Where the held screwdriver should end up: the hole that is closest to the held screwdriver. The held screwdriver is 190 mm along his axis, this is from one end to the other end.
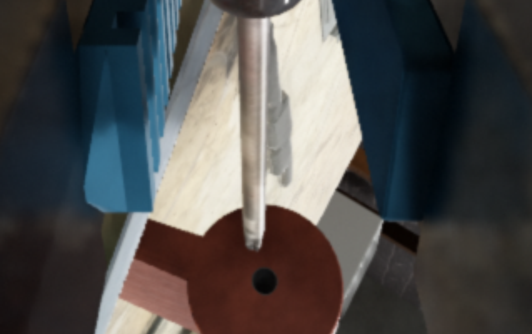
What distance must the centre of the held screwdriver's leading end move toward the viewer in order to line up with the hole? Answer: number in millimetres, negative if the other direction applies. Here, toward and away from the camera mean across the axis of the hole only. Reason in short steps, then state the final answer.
Leading end at (254, 247), hole at (264, 281)
Gap along the axis ≈ 10.1 mm
Pushed straight in, it lands at (254, 260)
Its miss has a component of 20.5 px away from the viewer
Scale that way ≈ 4.06 px/mm
Offset = 20.5 / 4.06 = 5.0 mm
So: +5.0
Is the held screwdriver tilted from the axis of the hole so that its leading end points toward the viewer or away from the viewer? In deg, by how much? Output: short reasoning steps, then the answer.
If it were straight, the held screwdriver would be seen about 18° from end-on
It's seen about 21° from end-on
Its back end leans 21 - 18 = 3° away from the viewer, so its leading end points toward the viewer
So: 3 degrees toward
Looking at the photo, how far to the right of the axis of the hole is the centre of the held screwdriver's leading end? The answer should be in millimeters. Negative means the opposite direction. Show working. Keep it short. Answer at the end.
Leading end at (254, 247), hole at (264, 281)
Gap along the axis ≈ 10.1 mm
Pushed straight in, it lands at (254, 260)
Its miss has a component of 9.2 px to the left
Scale that way ≈ 3.82 px/mm
Offset = 9.2 / 3.82 = 2.4 mm
So: -2.4
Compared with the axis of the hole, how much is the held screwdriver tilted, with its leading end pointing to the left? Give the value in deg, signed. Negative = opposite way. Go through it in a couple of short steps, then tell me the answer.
Leading end at (254, 247)
50 mm back along its center line: (254, 148)
If it were straight, that would be at (249, 160)
The difference has a component of 5.3 px to the right
At about 5.03 px/mm, that's 5.3 / 5.03 = 1.1 mm
Its back end leans asin(1.1 / 50) = 1° that way, so its leading end points to the left
So: +1
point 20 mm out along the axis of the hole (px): (264, 255)
